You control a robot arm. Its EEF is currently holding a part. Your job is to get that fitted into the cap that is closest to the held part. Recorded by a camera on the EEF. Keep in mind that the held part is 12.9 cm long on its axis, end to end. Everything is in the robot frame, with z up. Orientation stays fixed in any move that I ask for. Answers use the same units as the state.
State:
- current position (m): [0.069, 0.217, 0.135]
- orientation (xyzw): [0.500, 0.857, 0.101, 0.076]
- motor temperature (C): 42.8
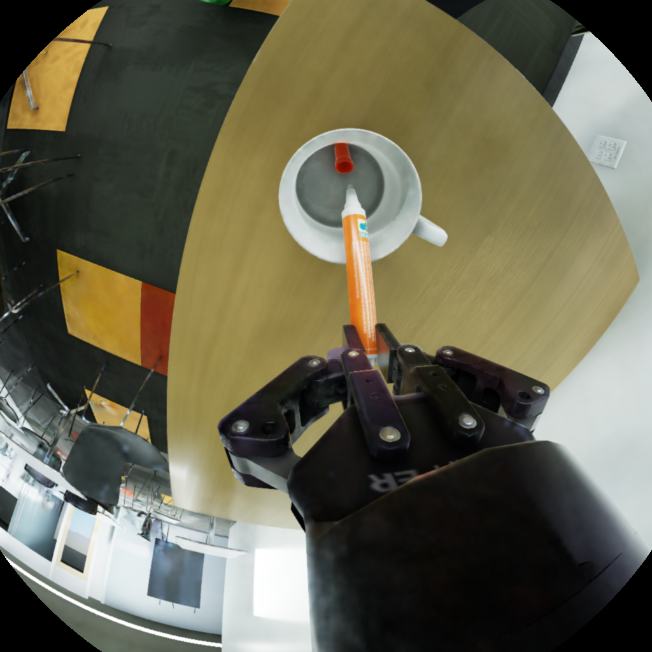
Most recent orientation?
[0.500, 0.857, 0.101, 0.076]

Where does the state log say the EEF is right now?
[0.069, 0.217, 0.135]
